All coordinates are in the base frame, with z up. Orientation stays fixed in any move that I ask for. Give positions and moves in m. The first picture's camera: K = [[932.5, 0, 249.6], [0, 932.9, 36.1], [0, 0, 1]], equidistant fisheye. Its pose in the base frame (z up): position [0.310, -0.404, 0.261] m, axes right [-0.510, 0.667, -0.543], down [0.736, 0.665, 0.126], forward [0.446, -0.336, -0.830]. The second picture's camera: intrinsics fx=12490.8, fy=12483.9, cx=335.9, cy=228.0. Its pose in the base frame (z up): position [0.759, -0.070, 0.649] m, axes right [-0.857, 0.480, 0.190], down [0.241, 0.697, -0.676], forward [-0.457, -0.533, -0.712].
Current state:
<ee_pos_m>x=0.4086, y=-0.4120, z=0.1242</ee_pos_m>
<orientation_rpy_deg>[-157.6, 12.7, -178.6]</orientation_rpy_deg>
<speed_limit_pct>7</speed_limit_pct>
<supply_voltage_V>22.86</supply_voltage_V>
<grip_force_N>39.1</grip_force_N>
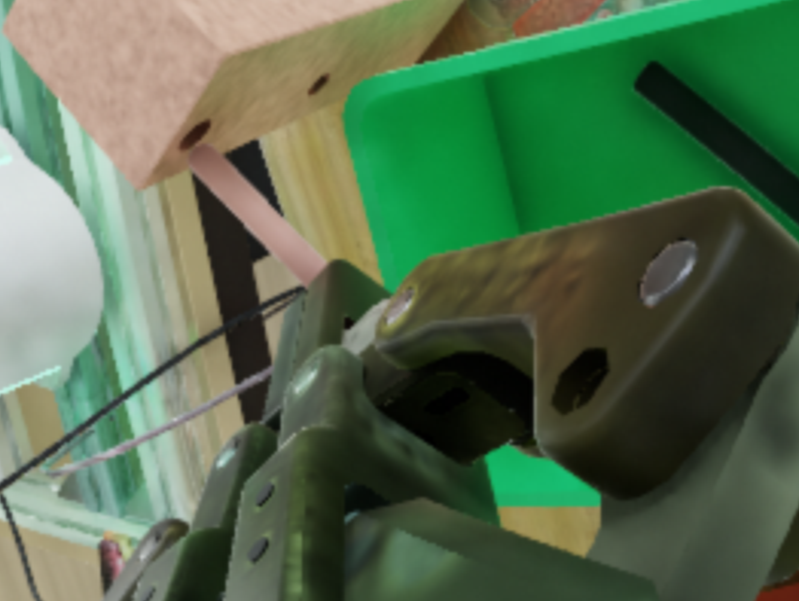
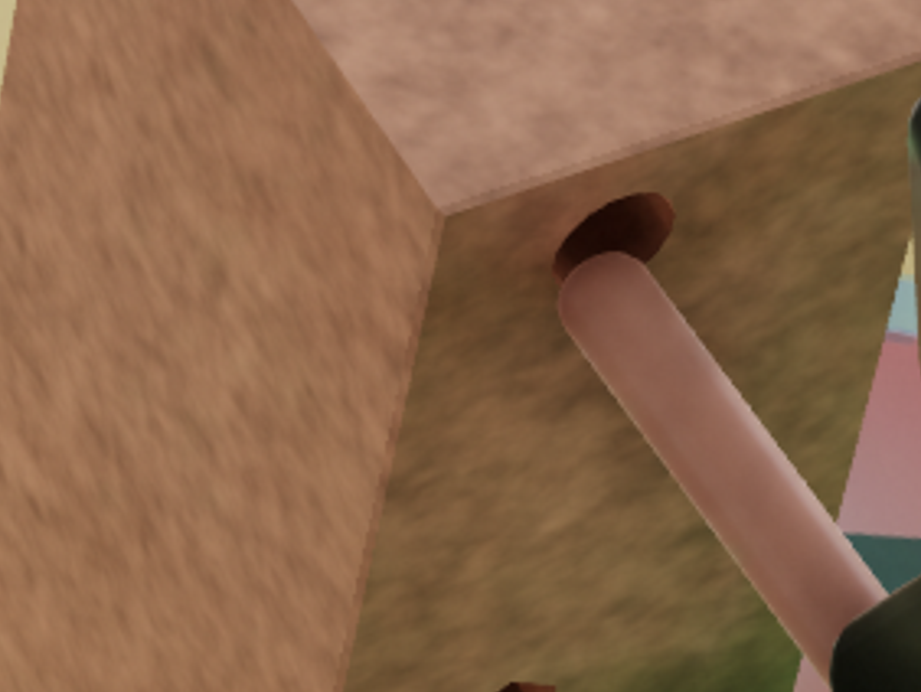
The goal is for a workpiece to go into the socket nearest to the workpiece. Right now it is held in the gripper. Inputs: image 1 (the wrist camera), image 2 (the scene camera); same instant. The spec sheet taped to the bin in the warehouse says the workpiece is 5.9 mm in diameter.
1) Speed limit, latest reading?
7%
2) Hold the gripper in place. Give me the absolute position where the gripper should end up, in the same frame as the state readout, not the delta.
x=0.4086, y=-0.4120, z=0.1242
